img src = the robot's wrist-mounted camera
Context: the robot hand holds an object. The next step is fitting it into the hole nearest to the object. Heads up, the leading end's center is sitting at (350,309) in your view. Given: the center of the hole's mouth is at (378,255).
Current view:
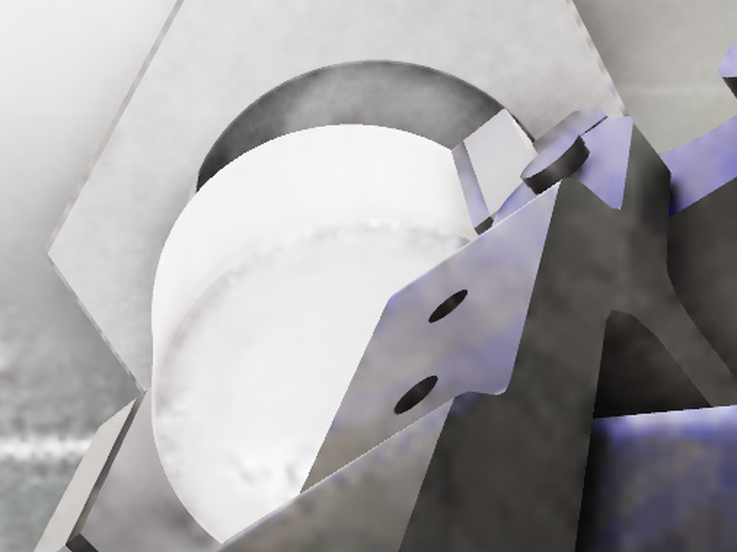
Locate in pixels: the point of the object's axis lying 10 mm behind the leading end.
(357,351)

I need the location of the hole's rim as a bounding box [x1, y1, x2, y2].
[182, 59, 569, 431]

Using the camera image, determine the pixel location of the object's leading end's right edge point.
(539,296)

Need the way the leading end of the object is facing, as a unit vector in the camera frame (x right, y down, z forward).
[-0.16, -0.45, 0.88]

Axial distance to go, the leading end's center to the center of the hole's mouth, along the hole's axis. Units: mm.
5.0 mm

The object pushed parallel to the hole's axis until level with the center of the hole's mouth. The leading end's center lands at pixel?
(349,294)

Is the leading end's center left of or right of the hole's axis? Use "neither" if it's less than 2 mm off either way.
left

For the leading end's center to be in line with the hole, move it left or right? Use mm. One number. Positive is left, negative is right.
-3.3

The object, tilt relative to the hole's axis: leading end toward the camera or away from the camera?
toward

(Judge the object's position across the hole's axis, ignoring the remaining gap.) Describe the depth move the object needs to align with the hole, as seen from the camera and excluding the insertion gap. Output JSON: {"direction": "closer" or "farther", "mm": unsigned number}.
{"direction": "closer", "mm": 4.3}

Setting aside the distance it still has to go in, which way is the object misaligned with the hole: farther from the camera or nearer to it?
Farther

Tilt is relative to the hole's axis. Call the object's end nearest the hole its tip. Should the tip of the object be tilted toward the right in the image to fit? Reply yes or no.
yes
